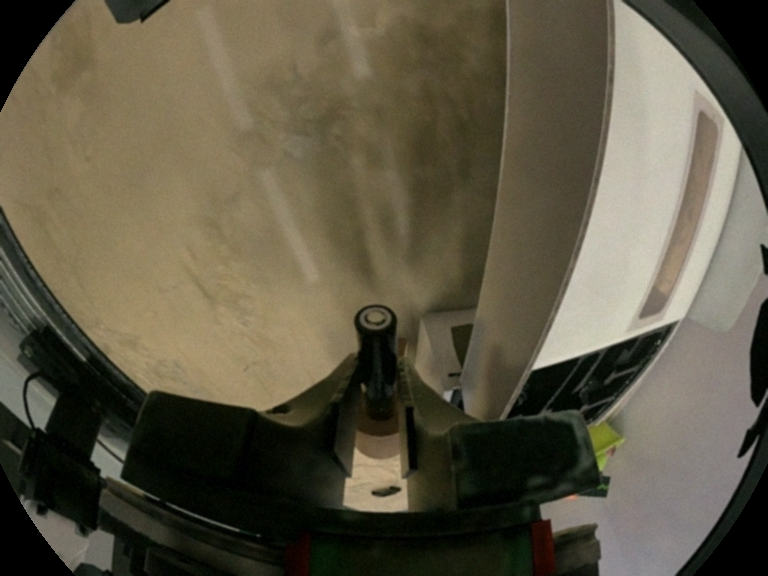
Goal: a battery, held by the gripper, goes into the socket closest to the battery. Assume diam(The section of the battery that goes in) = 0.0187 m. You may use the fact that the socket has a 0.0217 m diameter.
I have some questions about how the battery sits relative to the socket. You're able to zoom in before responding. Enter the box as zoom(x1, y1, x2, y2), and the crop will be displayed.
zoom(300, 290, 460, 450)
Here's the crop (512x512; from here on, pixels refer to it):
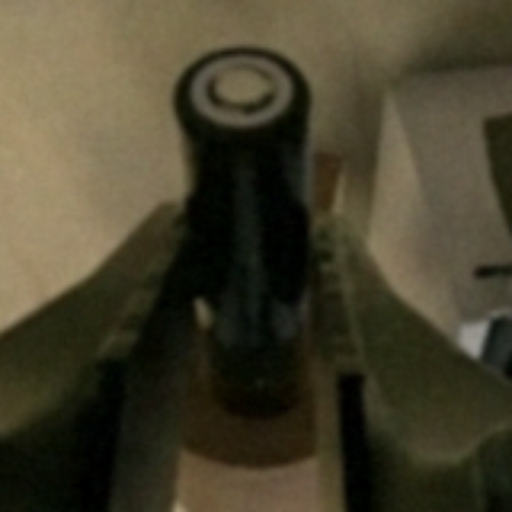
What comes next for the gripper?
It's lined up and straight, so slide it straight in.
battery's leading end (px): (255, 348)
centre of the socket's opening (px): (256, 368)
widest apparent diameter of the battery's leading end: 102 px
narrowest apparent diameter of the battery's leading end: 85 px
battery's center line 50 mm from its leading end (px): (246, 167)
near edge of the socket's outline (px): (258, 419)
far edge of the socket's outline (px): (255, 320)
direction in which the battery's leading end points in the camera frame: [0.01, 0.79, 0.61]
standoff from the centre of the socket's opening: 6 mm
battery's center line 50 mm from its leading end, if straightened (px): (251, 167)
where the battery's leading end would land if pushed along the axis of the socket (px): (255, 365)
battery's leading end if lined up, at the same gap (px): (256, 351)
